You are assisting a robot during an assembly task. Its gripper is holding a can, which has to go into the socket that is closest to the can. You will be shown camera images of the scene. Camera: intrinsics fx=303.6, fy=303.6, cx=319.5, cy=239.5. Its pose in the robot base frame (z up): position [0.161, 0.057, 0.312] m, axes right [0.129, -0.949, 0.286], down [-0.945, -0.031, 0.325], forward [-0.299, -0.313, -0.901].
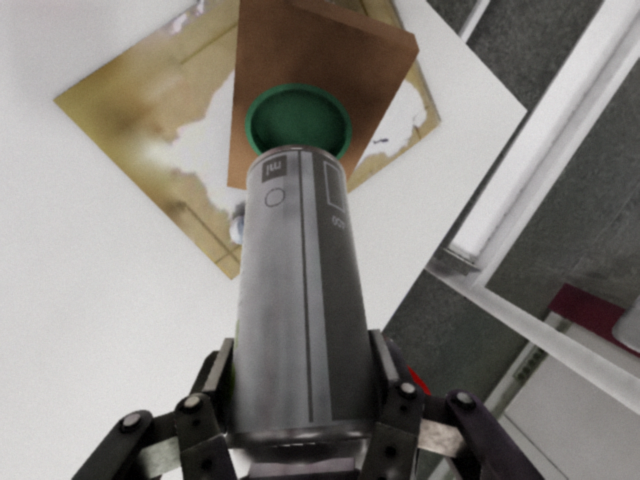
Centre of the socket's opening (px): [298, 134]
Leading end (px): [296, 183]
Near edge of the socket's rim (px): [301, 89]
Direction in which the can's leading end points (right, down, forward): [-0.07, -0.84, 0.53]
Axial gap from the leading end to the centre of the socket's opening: 36.7 mm
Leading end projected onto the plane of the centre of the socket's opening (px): [299, 146]
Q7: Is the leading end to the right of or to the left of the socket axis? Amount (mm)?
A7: Right, 0.9 mm
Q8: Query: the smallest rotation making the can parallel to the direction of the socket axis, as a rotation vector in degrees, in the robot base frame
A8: [-3, -1, -3]
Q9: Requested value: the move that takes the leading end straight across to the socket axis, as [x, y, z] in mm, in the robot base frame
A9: [8.1, 2.7, 6.3]
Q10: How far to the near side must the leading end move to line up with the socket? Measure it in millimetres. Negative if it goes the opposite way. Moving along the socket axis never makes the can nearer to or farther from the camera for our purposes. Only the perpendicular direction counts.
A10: 10.6
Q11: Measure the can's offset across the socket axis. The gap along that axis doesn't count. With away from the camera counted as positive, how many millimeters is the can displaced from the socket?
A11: 10.6 mm
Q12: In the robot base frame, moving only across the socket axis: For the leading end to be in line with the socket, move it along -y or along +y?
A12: +y
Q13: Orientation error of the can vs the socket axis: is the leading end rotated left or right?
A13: Left
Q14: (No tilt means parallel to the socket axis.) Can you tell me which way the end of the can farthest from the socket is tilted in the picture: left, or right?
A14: Right
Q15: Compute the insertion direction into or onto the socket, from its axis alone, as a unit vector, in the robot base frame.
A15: [0.64, -0.15, -0.75]
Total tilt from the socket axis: 4°
